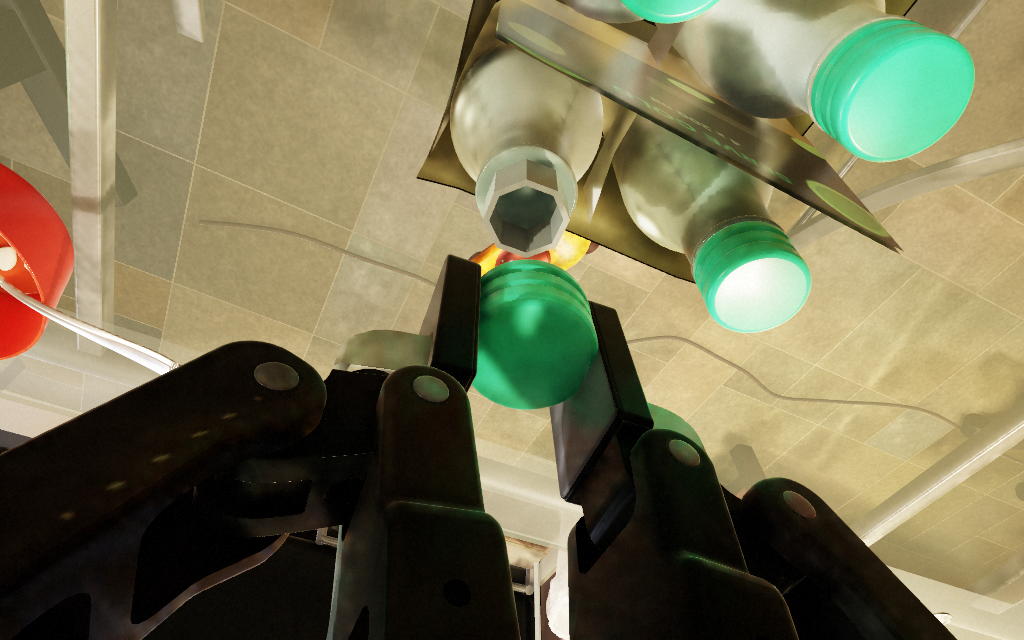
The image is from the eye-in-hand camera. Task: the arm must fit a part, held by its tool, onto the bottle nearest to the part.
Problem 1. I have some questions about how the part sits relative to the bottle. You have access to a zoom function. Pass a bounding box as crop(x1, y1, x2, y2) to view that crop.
crop(320, 100, 650, 430)
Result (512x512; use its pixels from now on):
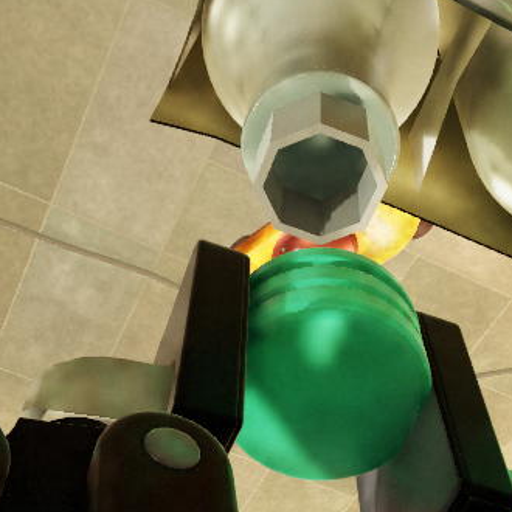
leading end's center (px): (319, 334)
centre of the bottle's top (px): (319, 186)
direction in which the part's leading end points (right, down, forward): [-0.02, -0.51, 0.86]
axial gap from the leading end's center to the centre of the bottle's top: 27.8 mm

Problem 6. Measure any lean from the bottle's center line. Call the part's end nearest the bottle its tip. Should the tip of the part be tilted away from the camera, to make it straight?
No

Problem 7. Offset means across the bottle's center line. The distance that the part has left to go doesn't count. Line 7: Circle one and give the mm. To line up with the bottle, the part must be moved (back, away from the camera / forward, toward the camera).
Forward, toward the camera, 7.0 mm

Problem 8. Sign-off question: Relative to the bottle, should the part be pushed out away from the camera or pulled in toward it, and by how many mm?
In toward the camera, 7.0 mm
